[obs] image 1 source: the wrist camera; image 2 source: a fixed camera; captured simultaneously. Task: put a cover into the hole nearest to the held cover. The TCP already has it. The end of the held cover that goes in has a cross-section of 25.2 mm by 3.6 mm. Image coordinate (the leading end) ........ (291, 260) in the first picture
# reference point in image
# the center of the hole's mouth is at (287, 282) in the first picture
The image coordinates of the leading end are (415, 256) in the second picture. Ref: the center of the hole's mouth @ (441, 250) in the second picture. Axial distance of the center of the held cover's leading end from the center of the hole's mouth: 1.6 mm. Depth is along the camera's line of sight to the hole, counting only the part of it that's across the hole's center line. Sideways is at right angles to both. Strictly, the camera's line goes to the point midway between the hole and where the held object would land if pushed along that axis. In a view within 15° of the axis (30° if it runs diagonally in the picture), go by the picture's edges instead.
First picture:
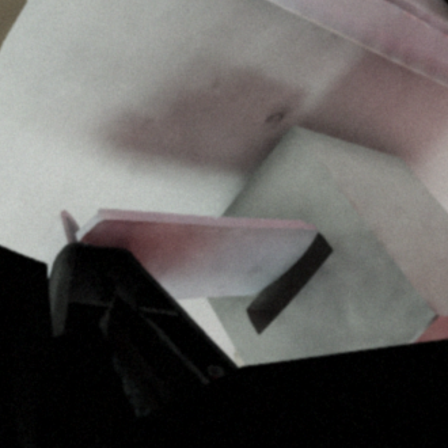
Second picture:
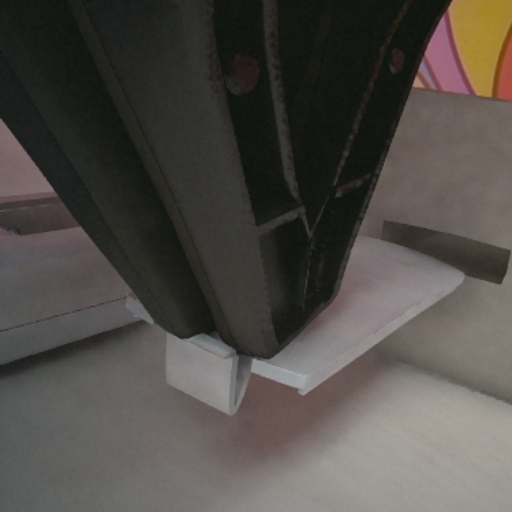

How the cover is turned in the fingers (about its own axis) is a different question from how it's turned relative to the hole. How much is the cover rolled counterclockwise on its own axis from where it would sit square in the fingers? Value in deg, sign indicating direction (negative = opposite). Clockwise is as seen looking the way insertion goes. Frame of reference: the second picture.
-5
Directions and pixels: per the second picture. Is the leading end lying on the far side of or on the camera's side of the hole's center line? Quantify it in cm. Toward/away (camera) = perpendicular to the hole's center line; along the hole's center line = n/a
far side, 0.56 cm
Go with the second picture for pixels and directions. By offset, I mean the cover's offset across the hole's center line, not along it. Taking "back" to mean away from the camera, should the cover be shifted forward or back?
forward
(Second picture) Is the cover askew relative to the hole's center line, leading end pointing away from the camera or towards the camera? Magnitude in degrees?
away, 4°
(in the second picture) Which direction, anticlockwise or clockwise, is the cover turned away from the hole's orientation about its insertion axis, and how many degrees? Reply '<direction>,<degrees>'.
clockwise,6
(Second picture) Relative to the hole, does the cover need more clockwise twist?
No.
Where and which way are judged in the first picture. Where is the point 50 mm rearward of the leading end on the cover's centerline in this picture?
(115, 258)
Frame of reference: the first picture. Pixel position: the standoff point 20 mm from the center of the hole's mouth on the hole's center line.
(228, 278)
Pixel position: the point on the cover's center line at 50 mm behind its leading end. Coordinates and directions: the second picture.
(271, 316)
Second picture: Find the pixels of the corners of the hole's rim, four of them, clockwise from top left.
(383, 218), (511, 248), (504, 285), (379, 253)
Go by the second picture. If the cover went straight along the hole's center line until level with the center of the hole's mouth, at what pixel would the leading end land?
(418, 255)
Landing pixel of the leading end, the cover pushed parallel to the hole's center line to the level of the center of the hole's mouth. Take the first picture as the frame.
(296, 260)
